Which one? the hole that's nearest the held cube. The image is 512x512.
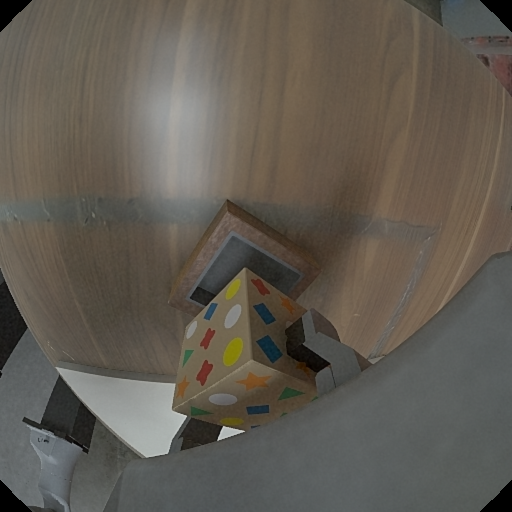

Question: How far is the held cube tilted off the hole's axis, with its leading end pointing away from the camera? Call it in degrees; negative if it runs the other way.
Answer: 0
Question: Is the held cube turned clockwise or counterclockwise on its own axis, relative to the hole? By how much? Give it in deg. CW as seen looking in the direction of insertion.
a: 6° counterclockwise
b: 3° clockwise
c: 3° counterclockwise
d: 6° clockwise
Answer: d
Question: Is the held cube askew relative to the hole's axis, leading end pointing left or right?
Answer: right
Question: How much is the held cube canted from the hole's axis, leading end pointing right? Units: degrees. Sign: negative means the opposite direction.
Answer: +3
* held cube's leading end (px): (250, 322)
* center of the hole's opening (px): (244, 287)
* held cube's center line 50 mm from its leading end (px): (257, 401)
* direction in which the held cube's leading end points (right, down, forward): [-0.07, -0.49, 0.87]
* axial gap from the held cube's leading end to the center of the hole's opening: 32.4 mm
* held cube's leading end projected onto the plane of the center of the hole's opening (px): (245, 288)
